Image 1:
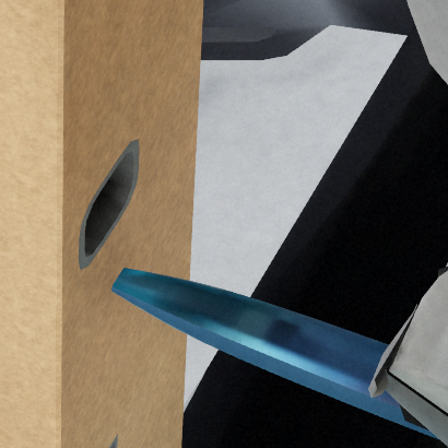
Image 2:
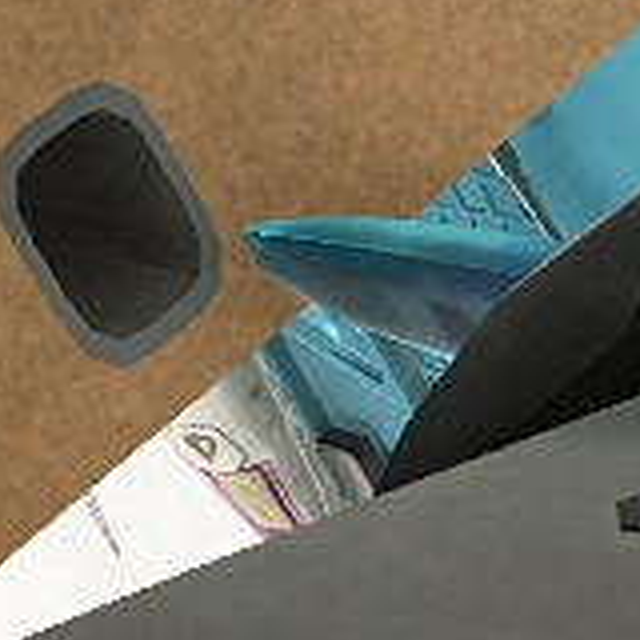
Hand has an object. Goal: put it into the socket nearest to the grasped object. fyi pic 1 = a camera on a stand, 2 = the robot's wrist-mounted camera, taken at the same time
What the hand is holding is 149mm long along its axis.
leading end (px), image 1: (118, 279)
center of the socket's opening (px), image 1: (109, 204)
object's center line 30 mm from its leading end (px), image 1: (360, 371)
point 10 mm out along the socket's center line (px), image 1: (188, 233)
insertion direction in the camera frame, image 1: [-0.90, -0.33, 0.30]
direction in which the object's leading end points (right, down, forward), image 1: [-0.90, -0.33, 0.31]
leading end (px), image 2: (261, 250)
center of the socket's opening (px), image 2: (111, 225)
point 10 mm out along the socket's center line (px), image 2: (202, 245)
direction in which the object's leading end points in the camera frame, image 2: [-0.57, -0.10, 0.81]
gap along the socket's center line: 4 mm
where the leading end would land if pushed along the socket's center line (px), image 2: (226, 243)
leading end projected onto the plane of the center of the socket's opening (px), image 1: (88, 268)

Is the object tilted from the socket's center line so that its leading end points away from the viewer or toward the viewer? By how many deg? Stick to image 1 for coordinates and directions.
away, 1 degree

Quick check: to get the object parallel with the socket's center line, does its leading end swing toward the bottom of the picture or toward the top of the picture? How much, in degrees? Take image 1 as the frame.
0 degrees
